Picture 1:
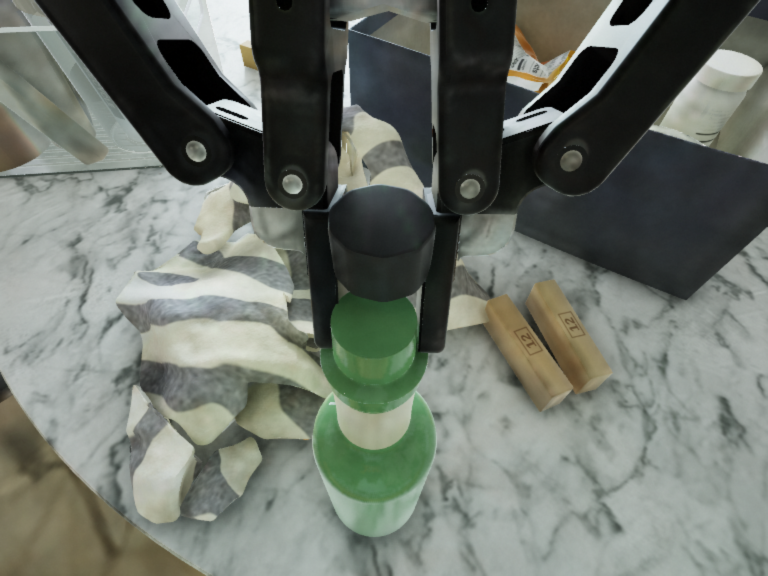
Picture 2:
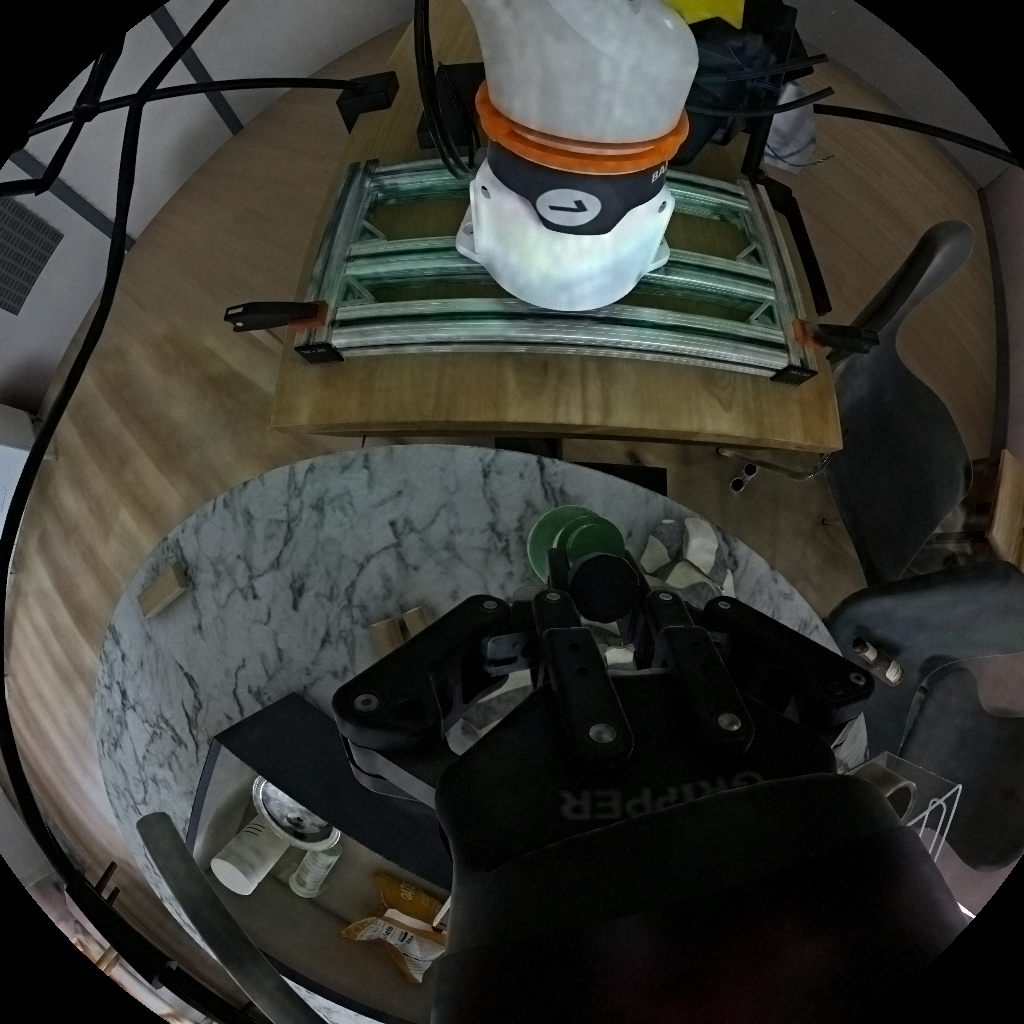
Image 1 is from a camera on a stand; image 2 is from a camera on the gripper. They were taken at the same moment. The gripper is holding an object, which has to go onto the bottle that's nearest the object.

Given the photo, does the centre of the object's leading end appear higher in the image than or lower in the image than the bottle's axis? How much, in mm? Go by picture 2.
Lower, 11.3 mm
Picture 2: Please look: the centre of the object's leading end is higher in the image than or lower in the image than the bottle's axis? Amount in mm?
Lower, 11.3 mm
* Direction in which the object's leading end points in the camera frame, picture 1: [-0.02, 0.61, 0.79]
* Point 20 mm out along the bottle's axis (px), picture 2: [609, 553]
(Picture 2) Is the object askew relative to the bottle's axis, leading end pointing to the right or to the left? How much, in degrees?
0°
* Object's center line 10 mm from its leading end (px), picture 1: [382, 233]
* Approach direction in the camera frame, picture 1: [-0.02, 0.60, 0.80]
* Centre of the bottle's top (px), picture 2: [598, 551]
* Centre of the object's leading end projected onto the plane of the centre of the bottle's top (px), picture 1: [381, 280]
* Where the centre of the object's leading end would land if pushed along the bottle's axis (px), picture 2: [594, 583]
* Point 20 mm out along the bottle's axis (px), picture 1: [374, 263]
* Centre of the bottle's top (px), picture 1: [374, 319]
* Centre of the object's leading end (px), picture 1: [381, 263]
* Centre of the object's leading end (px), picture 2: [597, 584]
